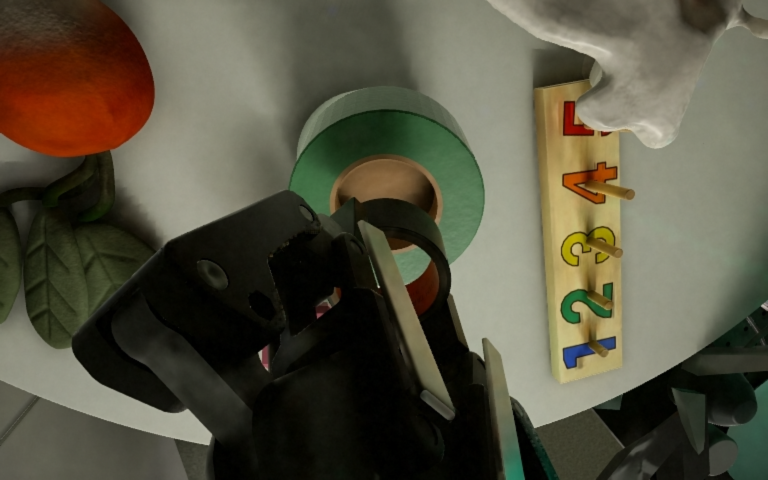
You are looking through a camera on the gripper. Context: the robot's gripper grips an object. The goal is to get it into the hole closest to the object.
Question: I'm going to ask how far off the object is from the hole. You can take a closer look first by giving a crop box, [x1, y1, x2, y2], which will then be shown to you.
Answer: [250, 100, 490, 340]
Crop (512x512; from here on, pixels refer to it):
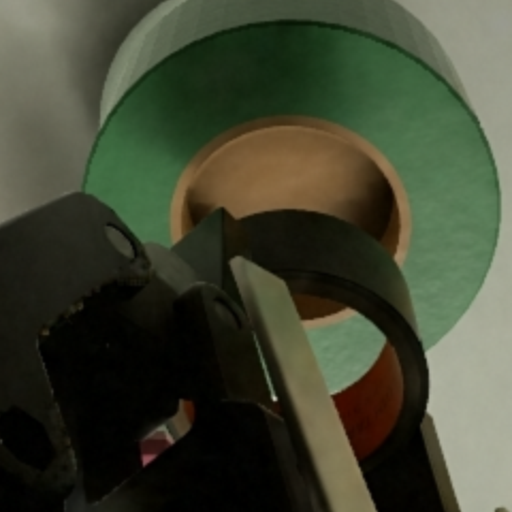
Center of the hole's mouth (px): (290, 229)
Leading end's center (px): (291, 319)
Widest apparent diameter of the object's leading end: 243 px
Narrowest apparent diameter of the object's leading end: 210 px
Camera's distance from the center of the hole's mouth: 22.3 cm
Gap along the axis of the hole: 31.7 mm
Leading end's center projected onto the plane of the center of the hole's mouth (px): (289, 241)
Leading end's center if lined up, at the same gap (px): (292, 306)
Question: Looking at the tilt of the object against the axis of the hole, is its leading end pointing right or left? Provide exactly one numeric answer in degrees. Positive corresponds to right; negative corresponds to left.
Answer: 0
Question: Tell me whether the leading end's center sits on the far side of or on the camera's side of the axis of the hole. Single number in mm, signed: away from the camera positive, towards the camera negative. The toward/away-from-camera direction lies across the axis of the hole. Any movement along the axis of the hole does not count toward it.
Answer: 3.0
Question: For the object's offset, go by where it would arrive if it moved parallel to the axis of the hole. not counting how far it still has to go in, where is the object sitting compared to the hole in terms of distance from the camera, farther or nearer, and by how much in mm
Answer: farther, 3.0 mm
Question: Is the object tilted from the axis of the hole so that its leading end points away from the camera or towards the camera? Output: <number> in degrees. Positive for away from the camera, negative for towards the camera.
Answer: 3
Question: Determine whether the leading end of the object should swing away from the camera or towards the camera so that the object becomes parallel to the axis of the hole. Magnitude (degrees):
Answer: Towards, 3 degrees
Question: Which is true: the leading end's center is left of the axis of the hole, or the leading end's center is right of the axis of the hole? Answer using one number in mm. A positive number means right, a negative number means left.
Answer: -0.3
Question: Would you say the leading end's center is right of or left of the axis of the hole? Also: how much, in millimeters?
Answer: Left, 0.3 mm
